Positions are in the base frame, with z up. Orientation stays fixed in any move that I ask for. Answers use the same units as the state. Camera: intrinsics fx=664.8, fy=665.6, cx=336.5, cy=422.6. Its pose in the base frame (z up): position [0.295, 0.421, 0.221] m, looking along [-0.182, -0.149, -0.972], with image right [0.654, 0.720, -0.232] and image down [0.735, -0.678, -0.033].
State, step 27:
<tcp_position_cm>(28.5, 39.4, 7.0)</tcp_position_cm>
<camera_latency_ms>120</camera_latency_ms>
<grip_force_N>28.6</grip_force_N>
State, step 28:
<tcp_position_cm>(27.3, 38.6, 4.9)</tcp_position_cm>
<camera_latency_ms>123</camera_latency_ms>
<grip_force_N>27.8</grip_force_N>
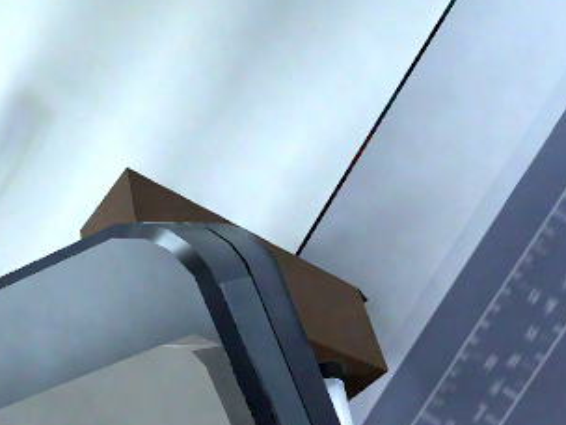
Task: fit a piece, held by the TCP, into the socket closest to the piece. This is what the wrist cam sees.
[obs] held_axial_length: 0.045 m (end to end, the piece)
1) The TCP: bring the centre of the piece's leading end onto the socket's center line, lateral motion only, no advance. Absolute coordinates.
(27.2, 38.7, 5.3)
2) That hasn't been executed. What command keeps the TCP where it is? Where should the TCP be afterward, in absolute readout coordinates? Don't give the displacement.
(27.3, 38.6, 4.9)
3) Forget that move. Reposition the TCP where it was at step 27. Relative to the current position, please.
(1.2, 0.8, 2.1)
